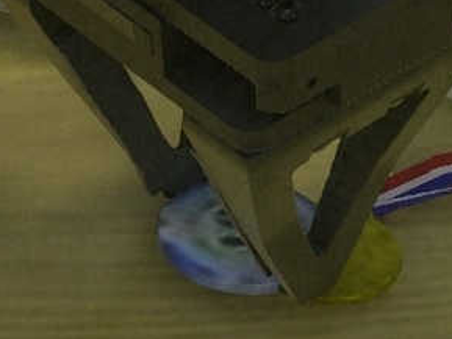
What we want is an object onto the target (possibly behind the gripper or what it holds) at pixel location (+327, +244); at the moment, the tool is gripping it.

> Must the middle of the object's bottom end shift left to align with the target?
no
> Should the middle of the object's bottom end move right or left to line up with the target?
right
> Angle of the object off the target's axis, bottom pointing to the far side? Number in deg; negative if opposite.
0
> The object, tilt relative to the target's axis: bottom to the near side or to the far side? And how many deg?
0 degrees
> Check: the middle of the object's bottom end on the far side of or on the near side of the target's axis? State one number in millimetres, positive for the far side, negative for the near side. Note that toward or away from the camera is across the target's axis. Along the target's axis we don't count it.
-4.8
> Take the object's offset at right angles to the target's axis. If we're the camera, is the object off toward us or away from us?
toward us
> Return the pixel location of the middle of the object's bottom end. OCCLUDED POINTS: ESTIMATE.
(244, 240)
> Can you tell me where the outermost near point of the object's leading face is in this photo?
(235, 294)
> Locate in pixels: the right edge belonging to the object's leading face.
(332, 251)
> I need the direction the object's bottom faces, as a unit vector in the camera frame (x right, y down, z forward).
[-0.13, 0.81, 0.57]
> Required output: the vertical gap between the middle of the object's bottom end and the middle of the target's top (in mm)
1.4
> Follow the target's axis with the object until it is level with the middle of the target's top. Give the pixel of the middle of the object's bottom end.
(244, 245)
